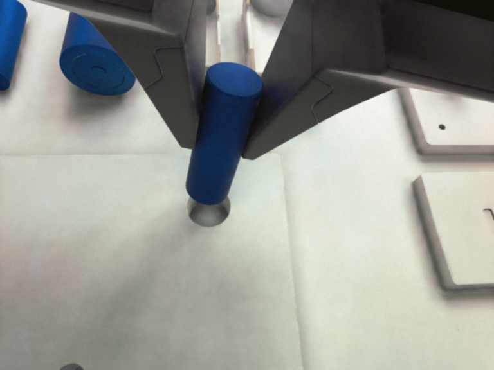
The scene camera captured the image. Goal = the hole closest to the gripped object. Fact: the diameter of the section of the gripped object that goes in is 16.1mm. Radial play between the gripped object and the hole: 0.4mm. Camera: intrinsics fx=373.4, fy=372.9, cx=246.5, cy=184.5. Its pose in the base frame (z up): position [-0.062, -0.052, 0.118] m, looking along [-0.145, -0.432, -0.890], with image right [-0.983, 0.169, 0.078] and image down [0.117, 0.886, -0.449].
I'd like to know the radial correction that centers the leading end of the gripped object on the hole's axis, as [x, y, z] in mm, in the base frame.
[-0.1, 1.8, 0.0]

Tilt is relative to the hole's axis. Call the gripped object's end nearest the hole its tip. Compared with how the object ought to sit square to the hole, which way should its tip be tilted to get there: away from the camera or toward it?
Away from the camera

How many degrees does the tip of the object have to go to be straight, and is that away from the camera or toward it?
11°, away from the camera

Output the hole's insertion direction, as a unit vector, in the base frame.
[0.00, 0.00, -1.00]

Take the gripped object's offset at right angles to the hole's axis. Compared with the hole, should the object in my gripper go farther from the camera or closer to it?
It should go closer to the camera.

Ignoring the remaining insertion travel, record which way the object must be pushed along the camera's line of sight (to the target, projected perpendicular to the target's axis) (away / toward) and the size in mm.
Toward, 2 mm

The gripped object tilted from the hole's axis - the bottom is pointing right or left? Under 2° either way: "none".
left

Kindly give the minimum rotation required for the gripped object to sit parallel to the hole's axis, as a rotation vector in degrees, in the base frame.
[-10, 11, 0]

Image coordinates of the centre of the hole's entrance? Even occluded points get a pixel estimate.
(208, 206)

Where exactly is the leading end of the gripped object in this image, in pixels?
(207, 188)

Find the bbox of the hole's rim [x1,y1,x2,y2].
[186, 187, 230, 226]

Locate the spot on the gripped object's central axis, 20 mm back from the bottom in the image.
(216, 151)

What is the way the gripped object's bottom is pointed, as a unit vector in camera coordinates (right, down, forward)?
[-0.23, 0.61, 0.76]

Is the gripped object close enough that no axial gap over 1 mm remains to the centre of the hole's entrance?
no

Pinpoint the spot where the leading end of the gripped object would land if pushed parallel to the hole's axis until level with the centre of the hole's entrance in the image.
(207, 202)

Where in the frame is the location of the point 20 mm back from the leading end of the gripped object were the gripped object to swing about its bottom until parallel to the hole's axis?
(206, 160)
